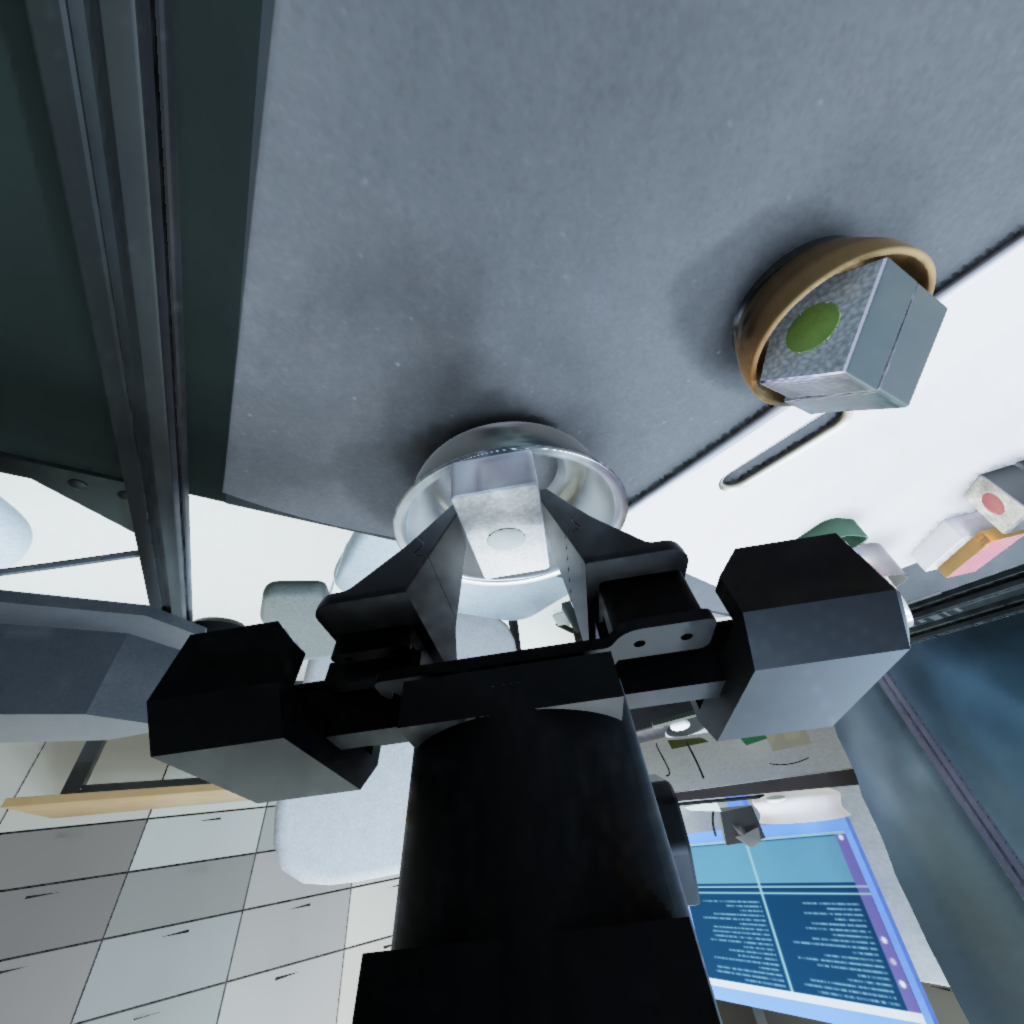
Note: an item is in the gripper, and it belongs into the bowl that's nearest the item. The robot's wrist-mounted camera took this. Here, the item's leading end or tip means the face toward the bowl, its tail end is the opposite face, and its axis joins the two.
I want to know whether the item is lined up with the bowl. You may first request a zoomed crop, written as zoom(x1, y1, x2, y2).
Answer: zoom(210, 190, 700, 680)
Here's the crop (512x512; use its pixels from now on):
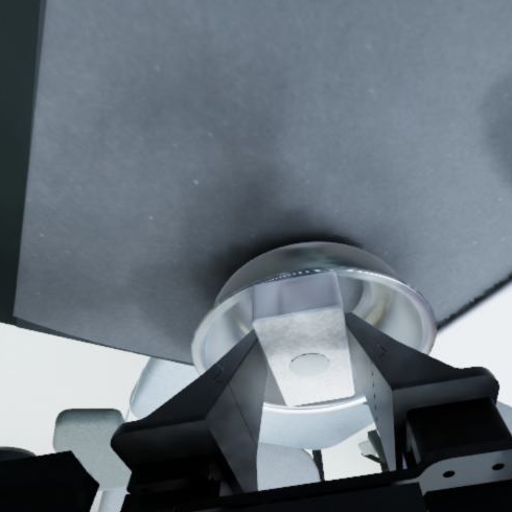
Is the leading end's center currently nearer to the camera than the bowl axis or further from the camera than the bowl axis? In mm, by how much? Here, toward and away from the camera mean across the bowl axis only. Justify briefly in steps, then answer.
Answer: Leading end at (306, 329), bowl at (315, 356)
Gap along the axis ≈ 1.7 mm
Pushed straight in, it lands at (306, 326)
Its miss has a component of 30.9 px nearer to the camera
Scale that way ≈ 1.17 px/mm
Offset = 30.9 / 1.17 = 26.4 mm
So: Nearer, 26.4 mm
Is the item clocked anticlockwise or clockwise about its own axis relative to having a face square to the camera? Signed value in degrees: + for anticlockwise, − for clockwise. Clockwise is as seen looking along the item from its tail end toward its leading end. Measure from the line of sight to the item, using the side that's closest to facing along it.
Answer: 5
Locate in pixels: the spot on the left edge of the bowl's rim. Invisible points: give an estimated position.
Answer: (205, 370)
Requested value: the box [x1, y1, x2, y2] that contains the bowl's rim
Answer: [200, 276, 425, 409]
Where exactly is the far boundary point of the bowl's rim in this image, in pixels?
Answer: (321, 408)
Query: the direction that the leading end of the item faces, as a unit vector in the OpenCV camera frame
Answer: [-0.10, -0.78, 0.62]
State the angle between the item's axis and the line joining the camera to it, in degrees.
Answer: 51°
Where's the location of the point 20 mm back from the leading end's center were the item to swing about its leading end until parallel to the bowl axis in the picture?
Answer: (310, 363)
